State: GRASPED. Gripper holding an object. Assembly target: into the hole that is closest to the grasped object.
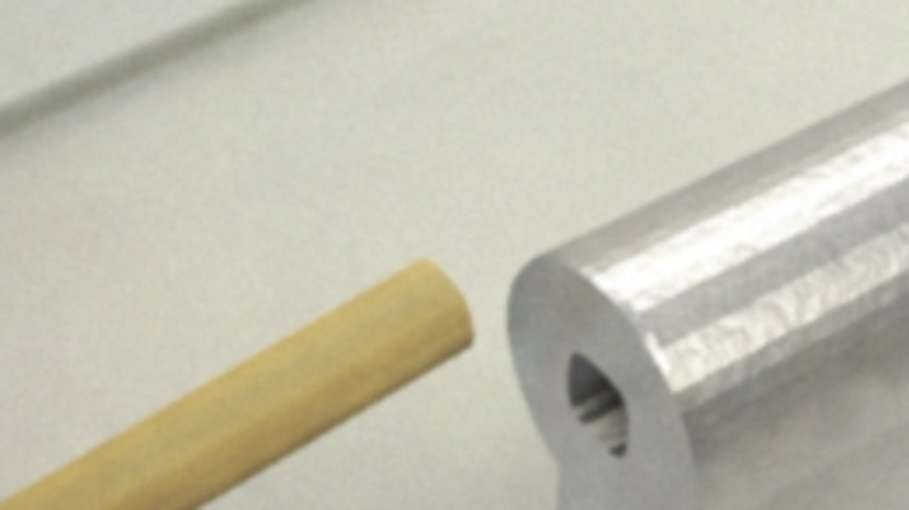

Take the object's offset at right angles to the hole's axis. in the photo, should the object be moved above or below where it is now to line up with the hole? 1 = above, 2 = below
2

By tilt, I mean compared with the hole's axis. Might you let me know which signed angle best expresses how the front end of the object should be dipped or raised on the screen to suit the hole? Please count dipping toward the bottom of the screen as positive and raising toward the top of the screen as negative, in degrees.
+4°

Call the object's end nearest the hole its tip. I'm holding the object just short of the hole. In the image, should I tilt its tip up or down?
Down

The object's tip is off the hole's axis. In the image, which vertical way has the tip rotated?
Up

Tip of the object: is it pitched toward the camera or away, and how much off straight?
Toward, 8°
